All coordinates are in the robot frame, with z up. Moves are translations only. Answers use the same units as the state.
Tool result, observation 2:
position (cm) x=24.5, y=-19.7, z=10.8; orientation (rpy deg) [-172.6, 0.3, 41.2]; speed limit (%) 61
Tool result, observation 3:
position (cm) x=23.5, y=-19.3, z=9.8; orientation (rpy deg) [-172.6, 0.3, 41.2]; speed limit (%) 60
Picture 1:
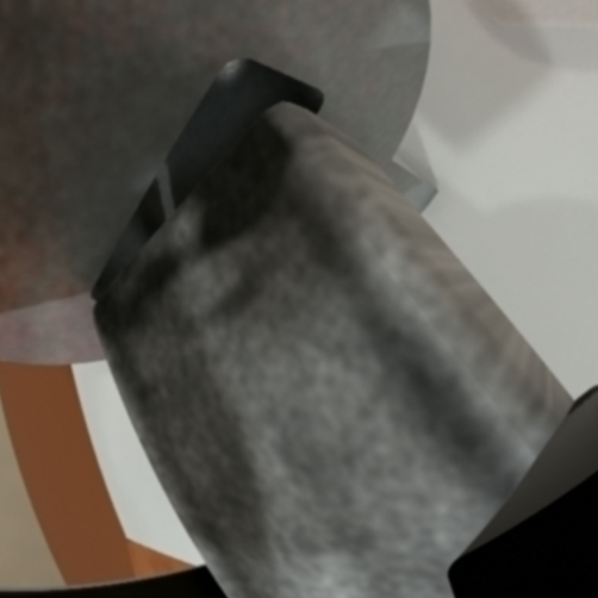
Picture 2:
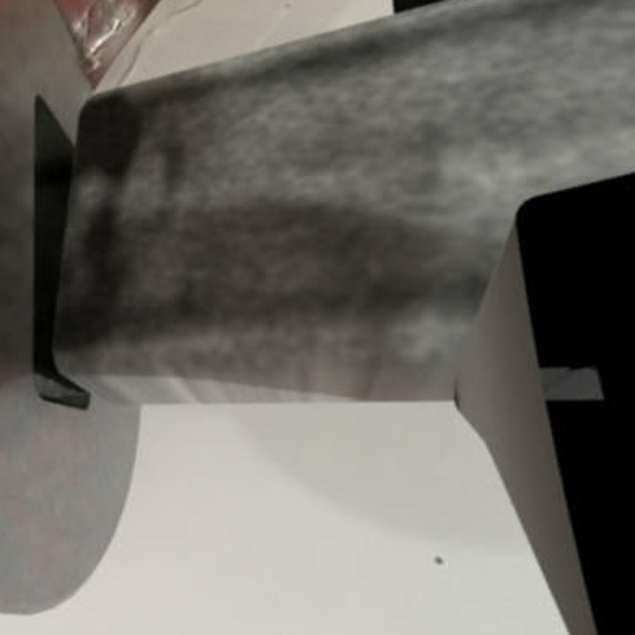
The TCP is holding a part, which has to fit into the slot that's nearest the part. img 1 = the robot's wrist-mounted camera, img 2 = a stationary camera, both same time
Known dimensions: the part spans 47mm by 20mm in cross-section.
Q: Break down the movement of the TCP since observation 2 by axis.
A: x=-1.0, y=0.4, z=-1.0

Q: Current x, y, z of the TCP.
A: x=23.5, y=-19.3, z=9.8

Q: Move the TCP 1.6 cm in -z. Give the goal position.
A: x=23.5, y=-19.3, z=8.2
